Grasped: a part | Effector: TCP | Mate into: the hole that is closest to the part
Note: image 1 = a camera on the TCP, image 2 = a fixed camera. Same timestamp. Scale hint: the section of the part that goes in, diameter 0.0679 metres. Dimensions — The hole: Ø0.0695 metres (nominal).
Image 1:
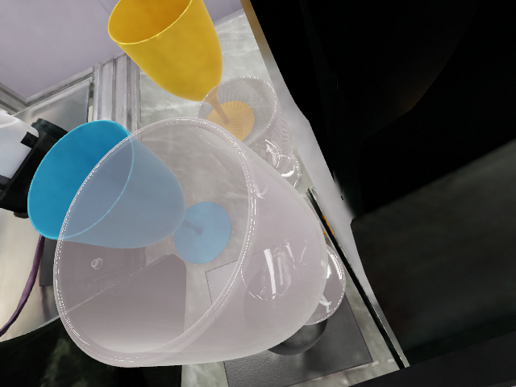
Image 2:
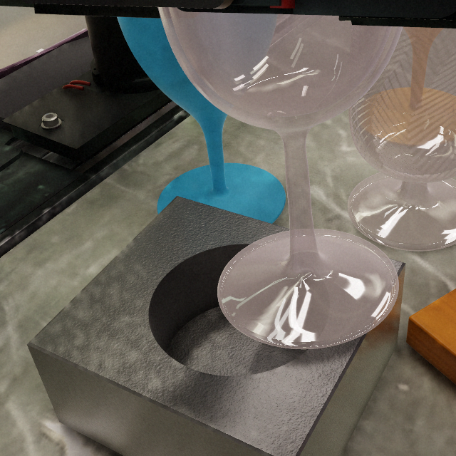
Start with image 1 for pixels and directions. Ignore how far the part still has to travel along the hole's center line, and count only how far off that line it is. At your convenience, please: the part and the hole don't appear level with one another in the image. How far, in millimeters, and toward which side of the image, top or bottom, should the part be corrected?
Toward the bottom, 21.0 mm
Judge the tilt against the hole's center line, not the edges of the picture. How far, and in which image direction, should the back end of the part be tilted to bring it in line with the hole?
4.9° to the right
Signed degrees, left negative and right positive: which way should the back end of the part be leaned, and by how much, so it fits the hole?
+4.9°
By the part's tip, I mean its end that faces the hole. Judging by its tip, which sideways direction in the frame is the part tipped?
Right
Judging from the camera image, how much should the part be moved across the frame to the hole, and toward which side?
16.2 mm toward the left
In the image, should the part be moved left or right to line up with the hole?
Left
